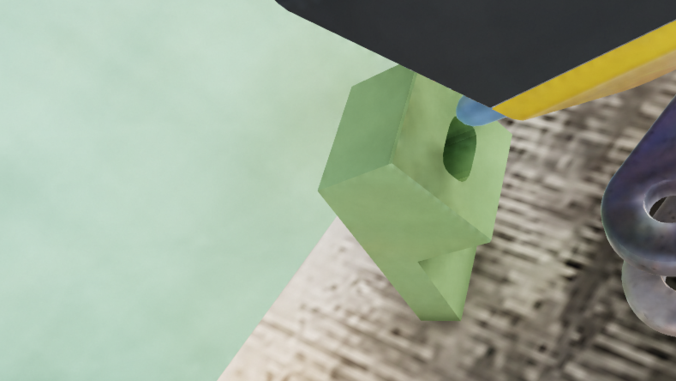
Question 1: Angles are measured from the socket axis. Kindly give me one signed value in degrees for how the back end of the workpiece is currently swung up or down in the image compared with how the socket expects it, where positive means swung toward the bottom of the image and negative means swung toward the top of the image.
-8°
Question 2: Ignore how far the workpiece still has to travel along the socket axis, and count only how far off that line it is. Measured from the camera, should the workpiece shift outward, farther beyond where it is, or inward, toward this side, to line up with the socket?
Outward
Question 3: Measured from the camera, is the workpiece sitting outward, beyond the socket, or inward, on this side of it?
Inward
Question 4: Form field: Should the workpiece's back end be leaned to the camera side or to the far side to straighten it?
The back end should be leaned 13° to the camera side.
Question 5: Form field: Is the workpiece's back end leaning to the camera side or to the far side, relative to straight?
The back end leans 13° to the far side.
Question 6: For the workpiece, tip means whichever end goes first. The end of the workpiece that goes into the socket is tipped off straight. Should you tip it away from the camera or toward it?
away
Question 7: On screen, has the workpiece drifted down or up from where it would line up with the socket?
Up
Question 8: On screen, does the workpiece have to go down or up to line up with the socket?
Down
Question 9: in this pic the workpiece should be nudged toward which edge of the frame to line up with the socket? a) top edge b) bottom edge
b
